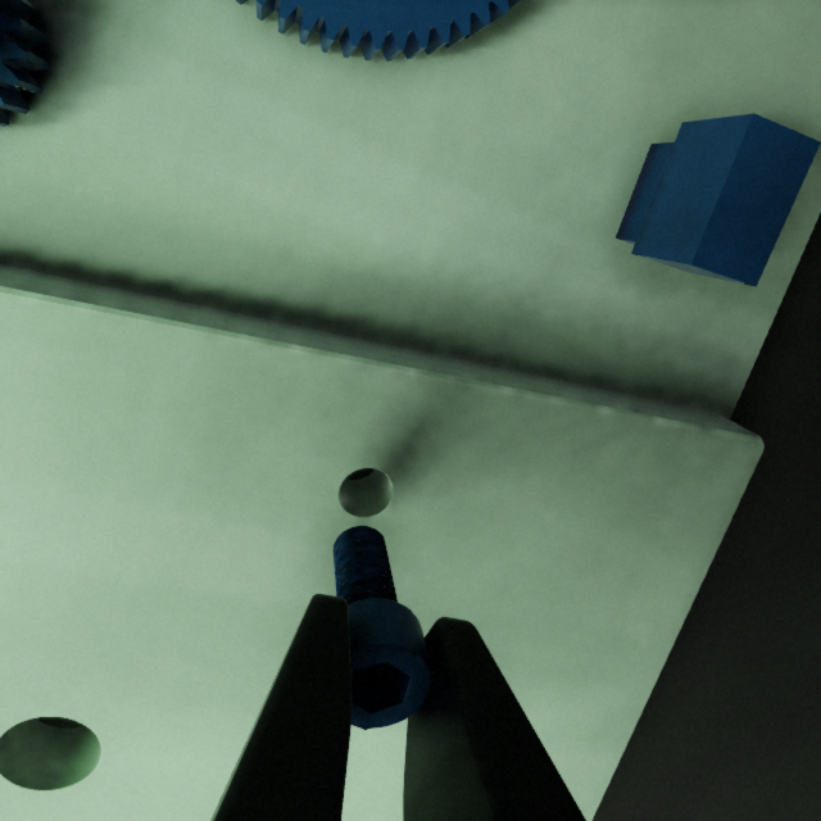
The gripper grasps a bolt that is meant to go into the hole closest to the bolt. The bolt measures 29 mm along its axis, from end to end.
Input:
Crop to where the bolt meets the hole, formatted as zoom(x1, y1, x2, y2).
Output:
zoom(150, 360, 480, 690)
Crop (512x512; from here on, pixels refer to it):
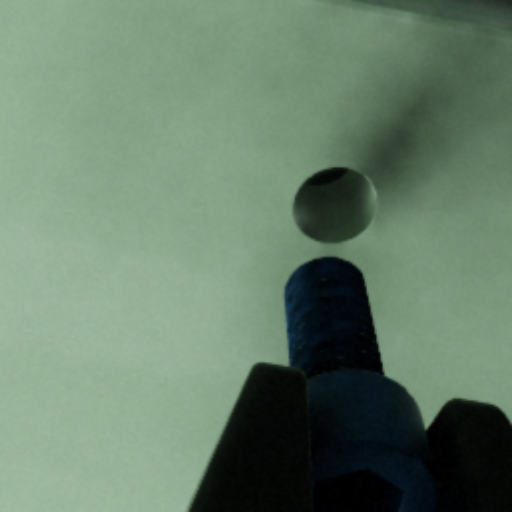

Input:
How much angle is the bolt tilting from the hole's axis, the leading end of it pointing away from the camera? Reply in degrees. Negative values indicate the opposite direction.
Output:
-0.1

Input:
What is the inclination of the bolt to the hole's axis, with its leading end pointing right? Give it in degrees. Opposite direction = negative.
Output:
3.9

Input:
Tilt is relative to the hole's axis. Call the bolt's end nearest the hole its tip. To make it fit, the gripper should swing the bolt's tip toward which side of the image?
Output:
Left

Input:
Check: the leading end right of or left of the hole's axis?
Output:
Left

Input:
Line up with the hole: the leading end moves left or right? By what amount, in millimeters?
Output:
Right, 3.4 mm
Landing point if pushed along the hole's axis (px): (312, 239)
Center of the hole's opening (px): (336, 206)
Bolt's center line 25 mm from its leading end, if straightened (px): (369, 467)
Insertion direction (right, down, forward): [-0.21, -0.35, 0.91]

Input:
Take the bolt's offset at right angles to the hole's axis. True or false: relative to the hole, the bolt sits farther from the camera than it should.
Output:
True
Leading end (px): (324, 288)
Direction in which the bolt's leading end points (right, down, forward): [-0.15, -0.37, 0.92]
